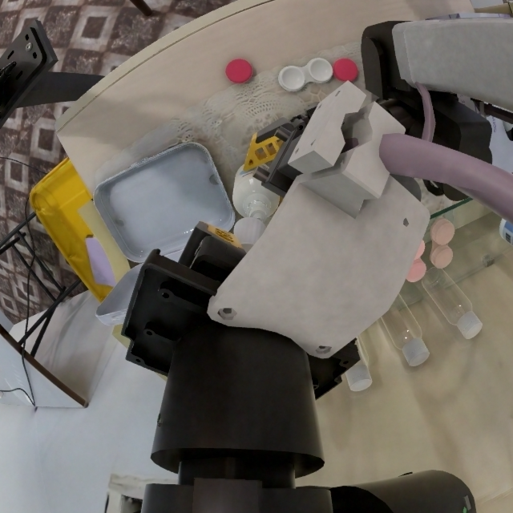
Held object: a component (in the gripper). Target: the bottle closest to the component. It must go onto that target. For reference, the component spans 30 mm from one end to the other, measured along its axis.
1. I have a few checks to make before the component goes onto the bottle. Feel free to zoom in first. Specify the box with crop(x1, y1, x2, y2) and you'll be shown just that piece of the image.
crop(190, 190, 290, 290)
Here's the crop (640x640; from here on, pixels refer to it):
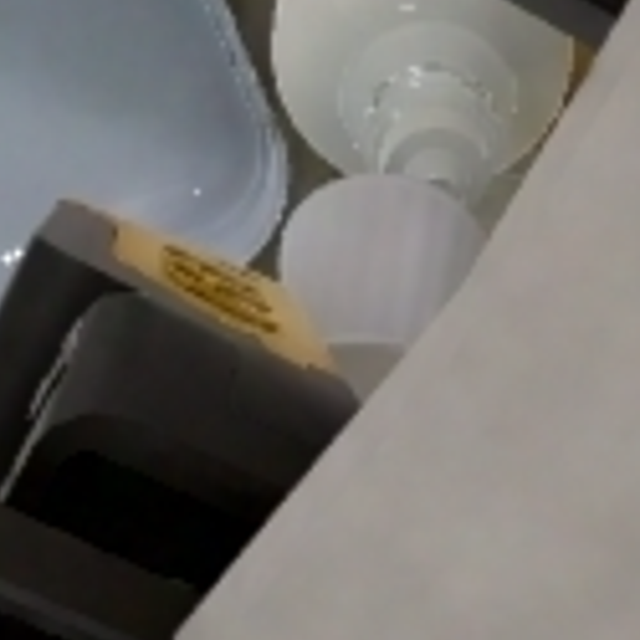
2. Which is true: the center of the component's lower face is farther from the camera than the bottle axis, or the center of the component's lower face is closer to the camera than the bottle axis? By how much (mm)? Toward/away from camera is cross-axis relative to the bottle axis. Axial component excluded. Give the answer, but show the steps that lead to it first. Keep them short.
Leading end at (384, 260), bottle at (438, 197)
Gap along the axis ≈ 5.3 mm
Pushed straight on, it lands at (384, 240)
Its miss has a component of 40.1 px farther from the camera
Scale that way ≈ 7.51 px/mm
Offset = 40.1 / 7.51 = 5.3 mm
=> farther, 5.3 mm
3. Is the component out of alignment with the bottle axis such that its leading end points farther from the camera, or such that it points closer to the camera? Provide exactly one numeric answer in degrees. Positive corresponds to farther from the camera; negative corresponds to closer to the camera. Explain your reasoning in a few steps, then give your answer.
If it were straight, the component would be seen about 26° from end-on
It's seen about 33° from end-on
Its back end leans 33 - 26 = 7° farther from the camera, so its leading end points closer to the camera
=> -7
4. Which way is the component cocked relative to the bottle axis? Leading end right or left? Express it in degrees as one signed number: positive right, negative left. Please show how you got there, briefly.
Leading end at (384, 260)
20 mm back along its center line: (370, 360)
If it were straight, that would be at (386, 342)
The difference has a component of 16.5 px left
At about 9.21 px/mm, that's 16.5 / 9.21 = 1.8 mm
Its back end leans asin(1.8 / 20) = 5° that way, so its leading end points right
=> 5
